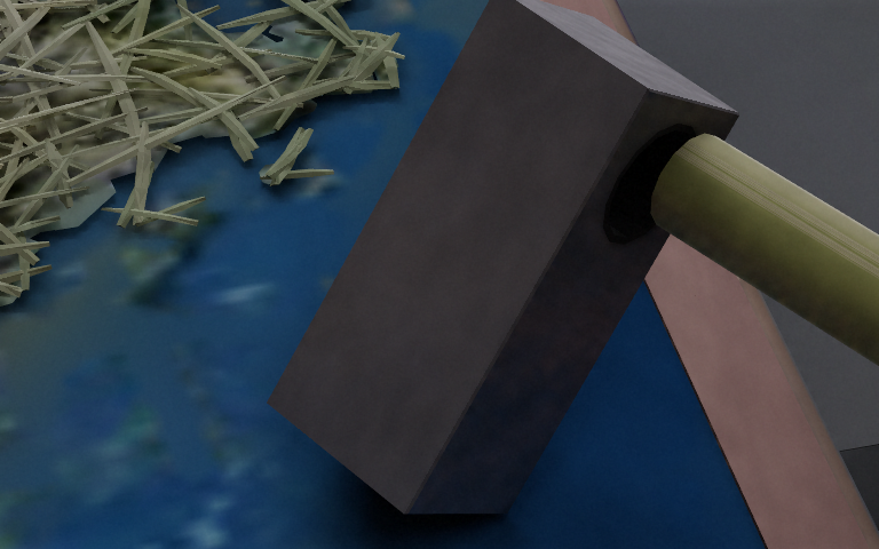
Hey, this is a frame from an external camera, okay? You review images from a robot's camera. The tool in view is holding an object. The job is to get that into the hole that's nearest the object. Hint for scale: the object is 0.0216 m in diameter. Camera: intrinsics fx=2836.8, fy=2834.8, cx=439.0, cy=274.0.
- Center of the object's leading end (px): (686, 180)
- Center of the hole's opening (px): (651, 184)
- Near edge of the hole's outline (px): (627, 168)
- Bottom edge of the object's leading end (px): (657, 225)
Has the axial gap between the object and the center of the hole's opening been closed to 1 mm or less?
No
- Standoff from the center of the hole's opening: 3.9 mm
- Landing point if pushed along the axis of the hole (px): (671, 170)
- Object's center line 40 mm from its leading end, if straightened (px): (838, 284)
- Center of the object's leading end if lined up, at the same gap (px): (665, 194)
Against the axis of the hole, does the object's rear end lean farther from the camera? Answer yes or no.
No
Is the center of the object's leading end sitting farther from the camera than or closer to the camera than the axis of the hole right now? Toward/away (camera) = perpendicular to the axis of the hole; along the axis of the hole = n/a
Farther
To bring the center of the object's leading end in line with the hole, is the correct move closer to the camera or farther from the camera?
Closer
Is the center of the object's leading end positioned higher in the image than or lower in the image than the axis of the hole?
Higher
